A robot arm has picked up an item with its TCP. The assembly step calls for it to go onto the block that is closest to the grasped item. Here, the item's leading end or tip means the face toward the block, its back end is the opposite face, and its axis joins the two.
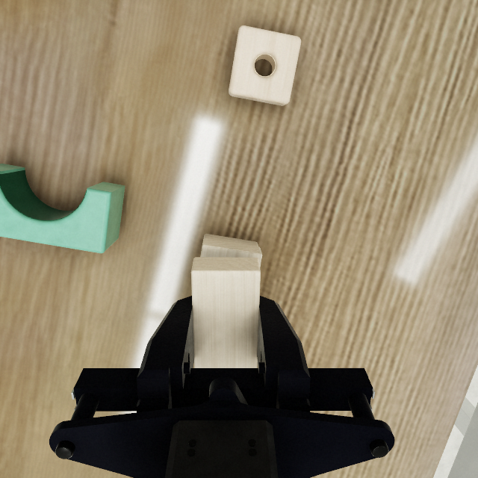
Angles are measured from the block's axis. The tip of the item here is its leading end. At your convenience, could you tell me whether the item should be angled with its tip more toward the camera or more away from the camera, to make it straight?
Away
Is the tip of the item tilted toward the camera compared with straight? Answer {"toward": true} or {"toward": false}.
{"toward": true}
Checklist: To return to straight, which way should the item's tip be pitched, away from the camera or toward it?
The tip should be pitched 9° away from the camera.
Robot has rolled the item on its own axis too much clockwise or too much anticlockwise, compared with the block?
anticlockwise
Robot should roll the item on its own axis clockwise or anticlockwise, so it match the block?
clockwise
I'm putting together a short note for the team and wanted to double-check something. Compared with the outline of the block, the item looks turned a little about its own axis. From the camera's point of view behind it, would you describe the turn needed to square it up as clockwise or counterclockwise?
Clockwise
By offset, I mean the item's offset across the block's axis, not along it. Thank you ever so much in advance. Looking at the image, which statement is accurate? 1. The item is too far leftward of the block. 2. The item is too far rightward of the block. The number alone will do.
2
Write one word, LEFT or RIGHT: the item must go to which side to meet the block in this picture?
LEFT
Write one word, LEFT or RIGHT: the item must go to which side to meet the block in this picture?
LEFT
